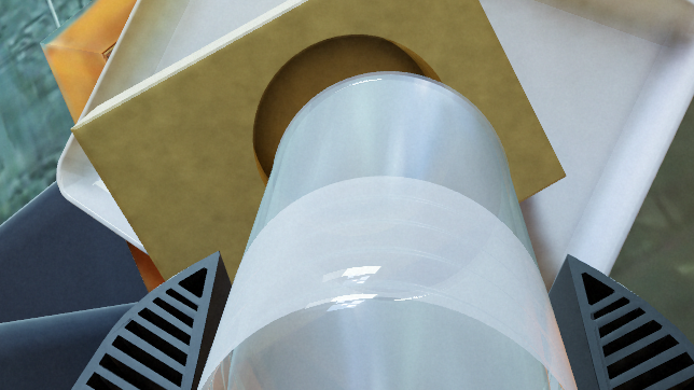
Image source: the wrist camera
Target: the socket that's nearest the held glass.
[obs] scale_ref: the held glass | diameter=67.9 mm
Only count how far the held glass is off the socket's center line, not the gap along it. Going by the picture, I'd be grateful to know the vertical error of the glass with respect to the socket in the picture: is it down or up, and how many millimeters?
Down, 8 mm

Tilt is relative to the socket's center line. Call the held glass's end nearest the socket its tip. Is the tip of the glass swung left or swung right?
It's swung right.

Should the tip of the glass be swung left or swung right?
It should be swung left.

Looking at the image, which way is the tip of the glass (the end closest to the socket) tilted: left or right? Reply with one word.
right

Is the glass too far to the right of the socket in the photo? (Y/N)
Y
